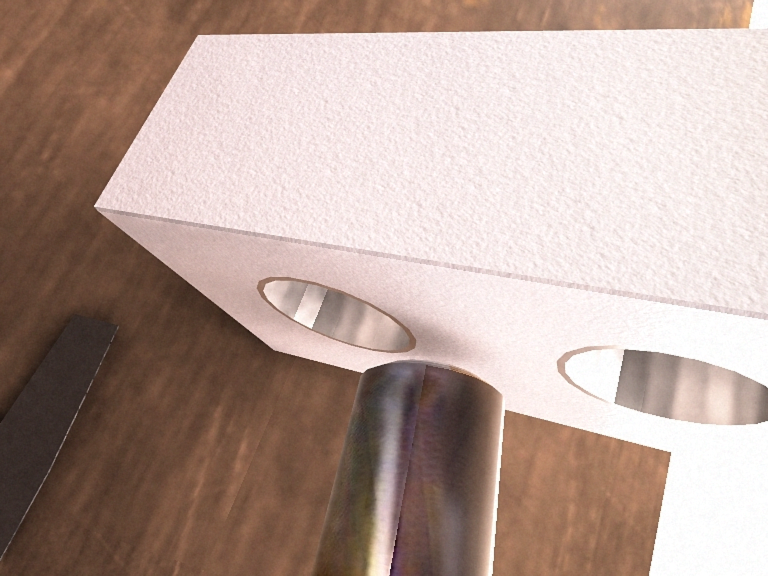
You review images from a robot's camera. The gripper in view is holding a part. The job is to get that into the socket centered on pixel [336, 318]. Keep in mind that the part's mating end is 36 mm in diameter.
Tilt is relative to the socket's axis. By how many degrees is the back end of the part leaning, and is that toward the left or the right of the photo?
7°, toward the right.
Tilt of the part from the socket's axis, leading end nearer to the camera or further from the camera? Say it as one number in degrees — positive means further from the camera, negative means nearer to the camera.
7
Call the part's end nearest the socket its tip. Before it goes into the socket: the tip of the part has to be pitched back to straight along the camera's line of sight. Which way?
Toward the lens
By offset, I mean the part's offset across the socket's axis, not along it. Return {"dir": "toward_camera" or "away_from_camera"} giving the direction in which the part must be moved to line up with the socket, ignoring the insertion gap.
{"dir": "away_from_camera"}
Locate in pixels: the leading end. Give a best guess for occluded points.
[433, 380]
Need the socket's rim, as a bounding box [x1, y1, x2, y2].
[263, 280, 409, 350]
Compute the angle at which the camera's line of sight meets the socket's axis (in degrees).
74
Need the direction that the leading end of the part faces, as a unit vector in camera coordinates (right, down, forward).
[0.19, -0.87, 0.46]
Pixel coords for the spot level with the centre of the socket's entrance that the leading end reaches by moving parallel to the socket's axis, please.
[444, 345]
